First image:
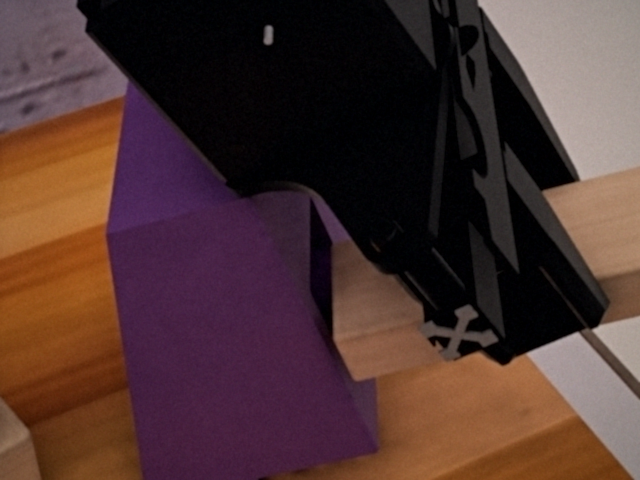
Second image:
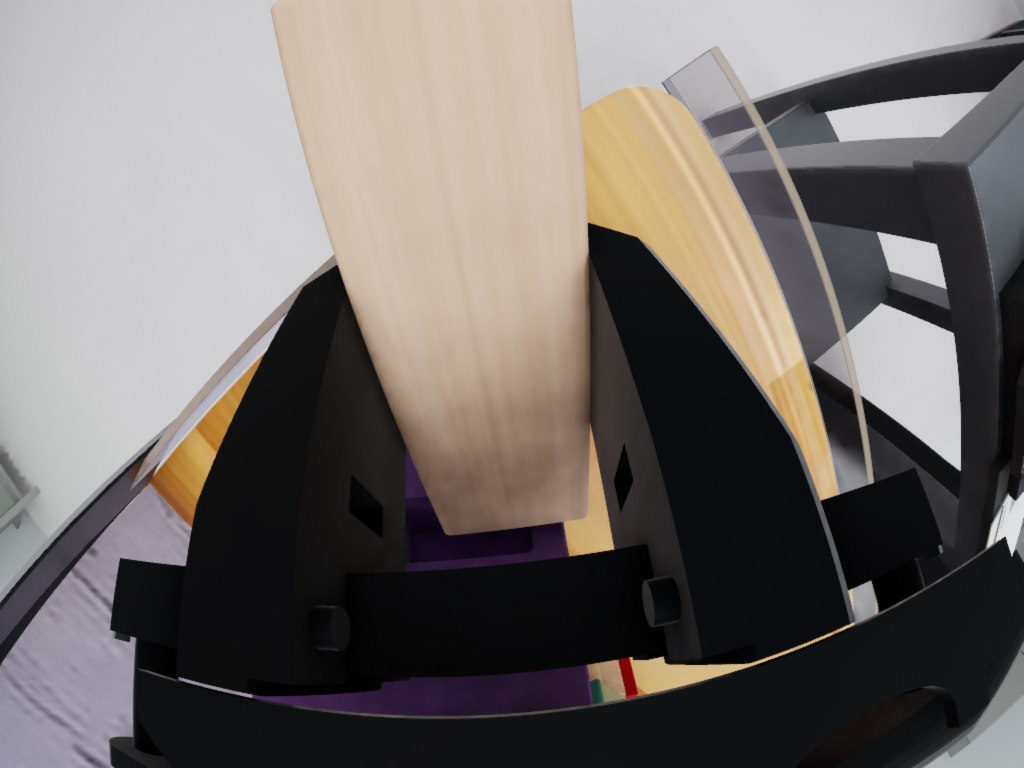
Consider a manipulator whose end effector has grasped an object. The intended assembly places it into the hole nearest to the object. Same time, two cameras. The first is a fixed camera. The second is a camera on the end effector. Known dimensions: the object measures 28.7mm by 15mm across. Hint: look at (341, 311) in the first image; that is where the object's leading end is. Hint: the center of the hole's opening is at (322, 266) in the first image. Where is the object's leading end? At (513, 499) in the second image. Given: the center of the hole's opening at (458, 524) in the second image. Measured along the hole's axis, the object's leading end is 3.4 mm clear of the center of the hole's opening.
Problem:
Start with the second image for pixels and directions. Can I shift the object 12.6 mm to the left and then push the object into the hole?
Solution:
Yes. It's already straight, so go ahead.
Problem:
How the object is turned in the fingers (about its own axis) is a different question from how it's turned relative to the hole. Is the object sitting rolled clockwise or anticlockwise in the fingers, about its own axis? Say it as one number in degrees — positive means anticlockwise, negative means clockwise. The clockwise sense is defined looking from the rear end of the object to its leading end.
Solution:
0.6
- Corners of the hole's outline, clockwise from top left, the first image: (310, 194), (333, 244), (335, 341), (309, 291)
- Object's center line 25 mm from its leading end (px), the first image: (453, 285)
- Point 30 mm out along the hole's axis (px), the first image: (453, 234)
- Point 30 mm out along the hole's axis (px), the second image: (422, 429)
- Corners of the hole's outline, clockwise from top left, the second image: (393, 499), (525, 485), (533, 551), (386, 563)
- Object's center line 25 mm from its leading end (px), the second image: (496, 414)
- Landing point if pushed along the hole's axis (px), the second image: (515, 508)
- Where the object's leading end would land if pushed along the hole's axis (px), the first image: (326, 315)
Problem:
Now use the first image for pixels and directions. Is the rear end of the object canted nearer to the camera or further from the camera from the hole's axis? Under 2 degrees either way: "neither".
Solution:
neither
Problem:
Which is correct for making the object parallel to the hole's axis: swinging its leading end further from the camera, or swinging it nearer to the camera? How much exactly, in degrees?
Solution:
0.6 degrees further
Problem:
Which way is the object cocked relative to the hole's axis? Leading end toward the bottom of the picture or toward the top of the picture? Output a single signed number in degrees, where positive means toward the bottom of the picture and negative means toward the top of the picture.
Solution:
0.2
